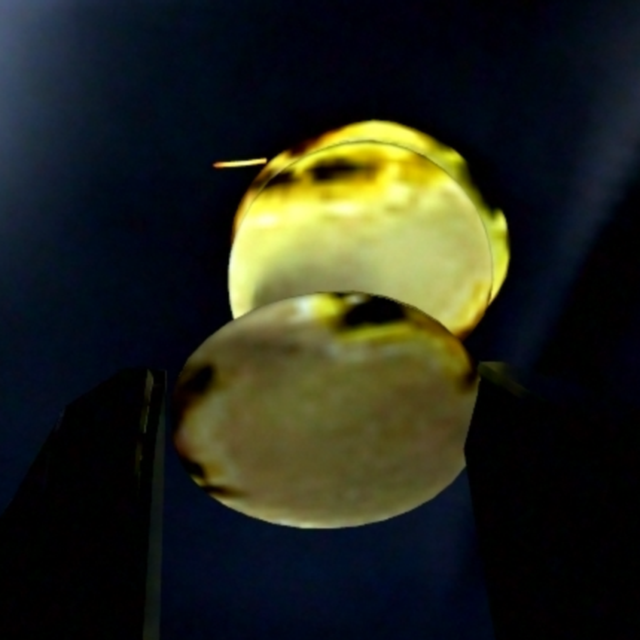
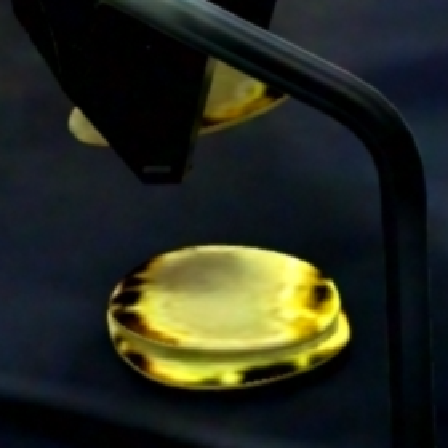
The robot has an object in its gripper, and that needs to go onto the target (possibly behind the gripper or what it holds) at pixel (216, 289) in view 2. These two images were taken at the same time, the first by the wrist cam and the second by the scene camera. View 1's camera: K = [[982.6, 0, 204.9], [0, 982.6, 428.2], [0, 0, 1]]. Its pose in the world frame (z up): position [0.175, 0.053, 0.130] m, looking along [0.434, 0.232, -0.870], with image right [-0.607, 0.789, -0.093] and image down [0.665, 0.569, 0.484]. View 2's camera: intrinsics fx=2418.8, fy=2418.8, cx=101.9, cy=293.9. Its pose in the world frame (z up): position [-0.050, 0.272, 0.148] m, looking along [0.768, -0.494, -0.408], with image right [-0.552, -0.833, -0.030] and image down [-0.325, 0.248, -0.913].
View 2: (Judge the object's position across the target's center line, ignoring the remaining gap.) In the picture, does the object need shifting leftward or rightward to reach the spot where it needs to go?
It needs shifting rightward.

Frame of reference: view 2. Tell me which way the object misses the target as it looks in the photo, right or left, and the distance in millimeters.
Left, 4 millimeters

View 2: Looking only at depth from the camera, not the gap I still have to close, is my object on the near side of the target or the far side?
It's on the far side.

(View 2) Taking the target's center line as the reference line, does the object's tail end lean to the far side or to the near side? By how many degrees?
Far side, 3.5°

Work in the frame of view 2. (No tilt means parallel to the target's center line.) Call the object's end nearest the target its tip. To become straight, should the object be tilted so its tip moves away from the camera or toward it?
It should be tilted so its tip moves away from the camera.
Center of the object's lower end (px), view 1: (327, 411)
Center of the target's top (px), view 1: (358, 284)
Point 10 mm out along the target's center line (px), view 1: (362, 313)
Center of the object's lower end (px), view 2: (184, 111)
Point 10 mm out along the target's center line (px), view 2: (215, 224)
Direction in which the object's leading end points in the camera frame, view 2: [0.22, 0.91, 0.34]
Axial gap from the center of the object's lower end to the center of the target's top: 25 mm
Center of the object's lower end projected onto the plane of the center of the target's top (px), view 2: (186, 274)
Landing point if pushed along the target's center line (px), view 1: (324, 323)
